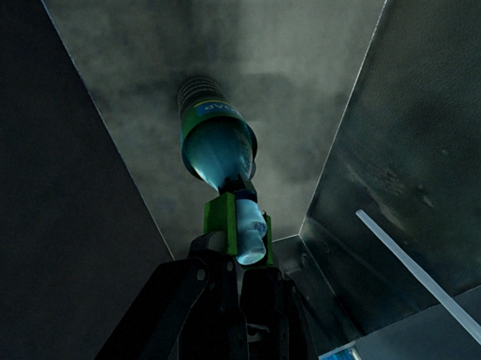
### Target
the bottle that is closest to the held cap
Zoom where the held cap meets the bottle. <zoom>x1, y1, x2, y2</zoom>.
<zoom>200, 160, 330, 290</zoom>
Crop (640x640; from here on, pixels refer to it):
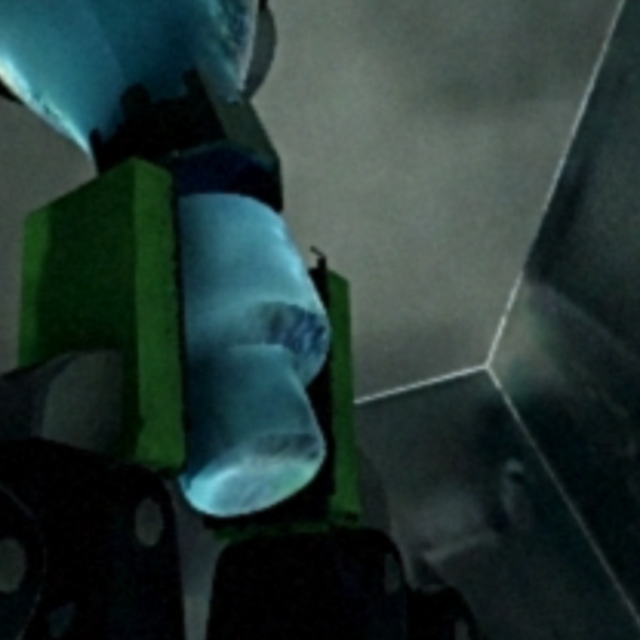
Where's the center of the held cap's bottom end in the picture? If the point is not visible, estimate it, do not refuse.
(183, 267)
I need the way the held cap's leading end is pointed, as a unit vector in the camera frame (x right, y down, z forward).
[-0.29, -0.62, 0.73]
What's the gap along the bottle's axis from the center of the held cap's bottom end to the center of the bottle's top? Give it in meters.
0.004 m
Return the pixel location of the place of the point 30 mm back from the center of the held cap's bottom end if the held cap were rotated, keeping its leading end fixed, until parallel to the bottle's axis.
(242, 440)
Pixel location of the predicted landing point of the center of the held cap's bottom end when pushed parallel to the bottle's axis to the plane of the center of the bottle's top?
(176, 246)
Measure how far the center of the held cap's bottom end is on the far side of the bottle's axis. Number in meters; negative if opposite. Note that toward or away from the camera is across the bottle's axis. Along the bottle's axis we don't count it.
0.007
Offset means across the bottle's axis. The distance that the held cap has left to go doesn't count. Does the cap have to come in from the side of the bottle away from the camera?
Yes
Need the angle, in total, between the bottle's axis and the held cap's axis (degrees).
0.6 deg
